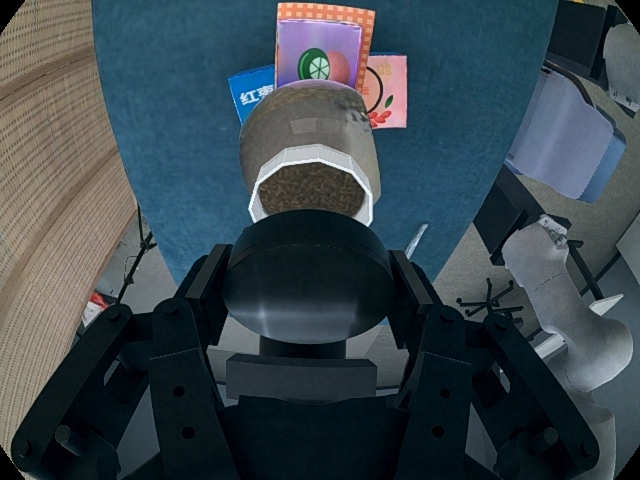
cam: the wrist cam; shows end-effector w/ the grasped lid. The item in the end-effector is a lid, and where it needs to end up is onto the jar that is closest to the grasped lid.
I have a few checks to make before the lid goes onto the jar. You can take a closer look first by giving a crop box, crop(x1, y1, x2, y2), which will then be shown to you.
crop(140, 70, 440, 370)
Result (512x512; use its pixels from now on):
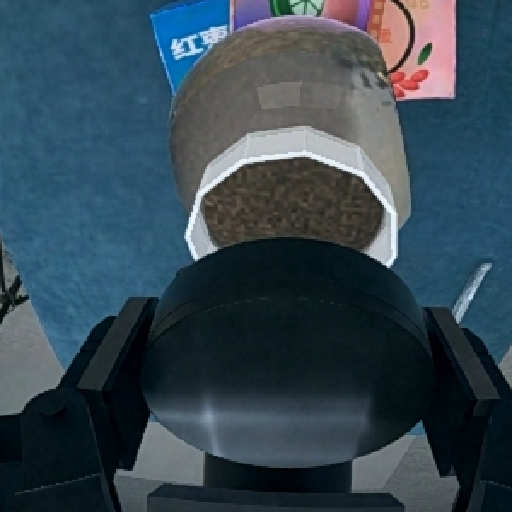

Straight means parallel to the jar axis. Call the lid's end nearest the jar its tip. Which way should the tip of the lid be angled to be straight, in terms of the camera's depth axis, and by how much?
Toward the camera, 4°

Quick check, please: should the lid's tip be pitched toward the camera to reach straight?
Yes

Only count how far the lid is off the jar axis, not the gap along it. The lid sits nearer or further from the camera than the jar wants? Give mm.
Further, 7.9 mm.

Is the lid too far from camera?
Yes
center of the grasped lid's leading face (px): (288, 346)
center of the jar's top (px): (291, 246)
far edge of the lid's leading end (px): (286, 417)
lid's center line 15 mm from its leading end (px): (287, 398)
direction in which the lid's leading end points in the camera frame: [-0.02, -0.67, 0.74]
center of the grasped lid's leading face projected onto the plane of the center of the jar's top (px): (290, 267)
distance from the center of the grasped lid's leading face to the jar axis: 7.9 mm
